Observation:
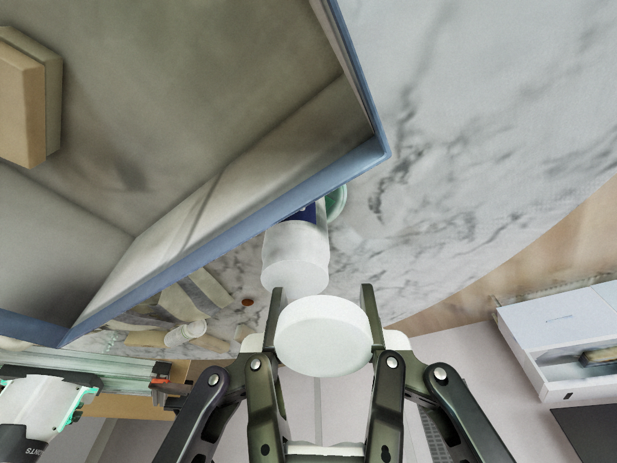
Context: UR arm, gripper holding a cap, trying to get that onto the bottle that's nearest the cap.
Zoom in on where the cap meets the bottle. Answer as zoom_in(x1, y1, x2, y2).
zoom_in(200, 210, 390, 400)
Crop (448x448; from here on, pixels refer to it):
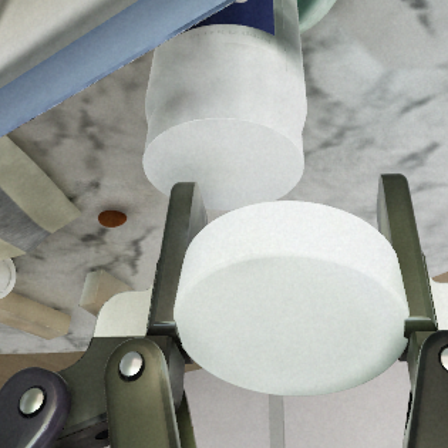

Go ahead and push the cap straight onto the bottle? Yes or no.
No. Swing the cap's back end 4° to the right and 14° away from the viewer, pivoting on its leading end. Shift the cap 16.5 mm to the left. Then slide it straight on.
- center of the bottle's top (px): (223, 169)
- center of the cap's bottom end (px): (290, 278)
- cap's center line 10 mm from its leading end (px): (290, 319)
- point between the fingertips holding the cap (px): (289, 190)
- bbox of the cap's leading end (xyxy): [183, 200, 399, 343]
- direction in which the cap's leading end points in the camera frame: [0.06, -0.50, 0.86]
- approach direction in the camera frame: [-0.01, -0.69, 0.72]
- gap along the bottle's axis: 30.5 mm
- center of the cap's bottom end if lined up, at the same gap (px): (218, 281)
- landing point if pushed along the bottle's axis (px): (284, 166)
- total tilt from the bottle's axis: 14°
